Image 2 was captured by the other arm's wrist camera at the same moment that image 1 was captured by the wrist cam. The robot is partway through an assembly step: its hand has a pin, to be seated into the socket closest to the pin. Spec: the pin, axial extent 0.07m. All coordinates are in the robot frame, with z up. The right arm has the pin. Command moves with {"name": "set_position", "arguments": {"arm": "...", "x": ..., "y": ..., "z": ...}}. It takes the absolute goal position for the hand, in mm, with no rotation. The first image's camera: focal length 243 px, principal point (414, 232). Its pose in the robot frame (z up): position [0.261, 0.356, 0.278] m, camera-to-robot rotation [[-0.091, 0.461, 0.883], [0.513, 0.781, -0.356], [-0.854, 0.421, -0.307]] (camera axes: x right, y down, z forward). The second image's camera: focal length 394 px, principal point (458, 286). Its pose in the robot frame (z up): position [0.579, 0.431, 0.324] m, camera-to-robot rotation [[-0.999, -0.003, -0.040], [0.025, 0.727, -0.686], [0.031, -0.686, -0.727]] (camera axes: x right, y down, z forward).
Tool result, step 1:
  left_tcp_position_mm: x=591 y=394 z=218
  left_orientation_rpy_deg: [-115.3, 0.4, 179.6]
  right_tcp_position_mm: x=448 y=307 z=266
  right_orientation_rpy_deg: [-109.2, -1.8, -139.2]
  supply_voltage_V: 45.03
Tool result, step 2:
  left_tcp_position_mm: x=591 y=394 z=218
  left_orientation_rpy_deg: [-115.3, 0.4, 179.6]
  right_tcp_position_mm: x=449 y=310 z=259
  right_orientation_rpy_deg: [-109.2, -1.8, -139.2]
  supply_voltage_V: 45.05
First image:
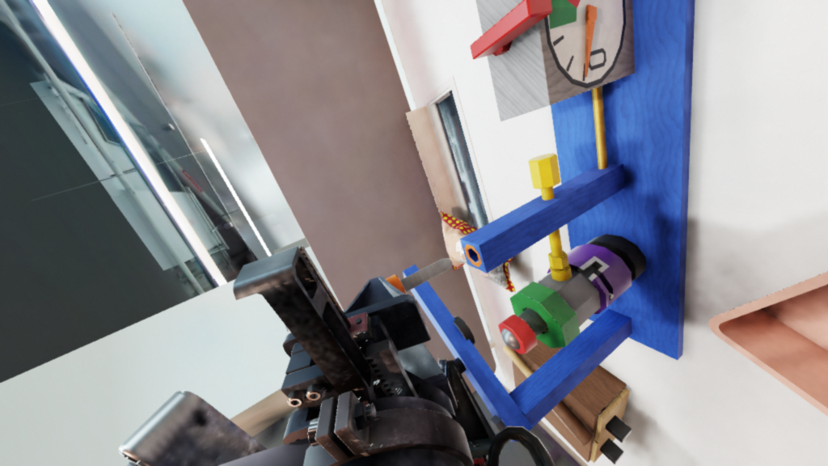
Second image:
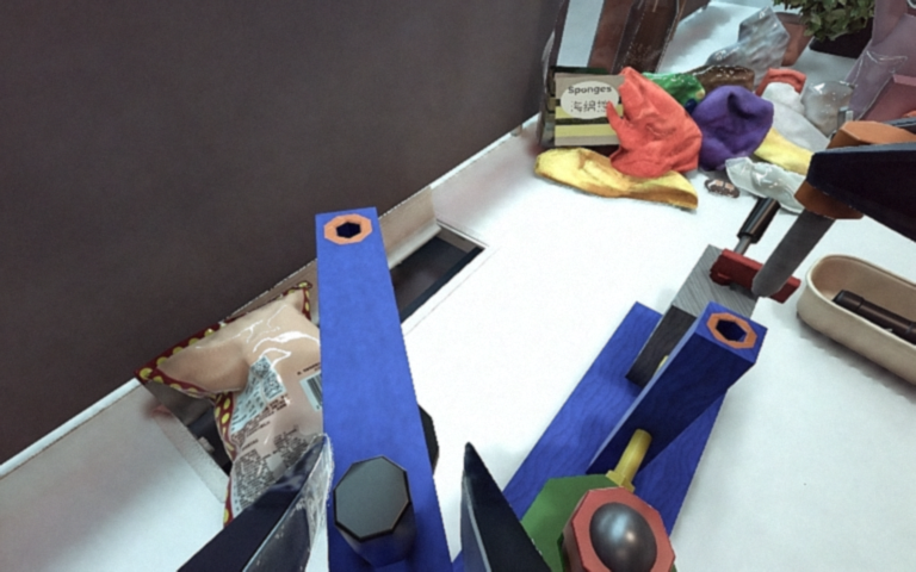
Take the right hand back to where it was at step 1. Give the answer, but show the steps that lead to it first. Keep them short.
Now at x=449 y=310 z=259
Move by x=-1 y=-3 z=7
x: 449 - 1 = 448
y: 310 - 3 = 307
z: 259 + 7 = 266
Answer: {"name": "set_position", "arguments": {"arm": "right", "x": 448, "y": 307, "z": 266}}
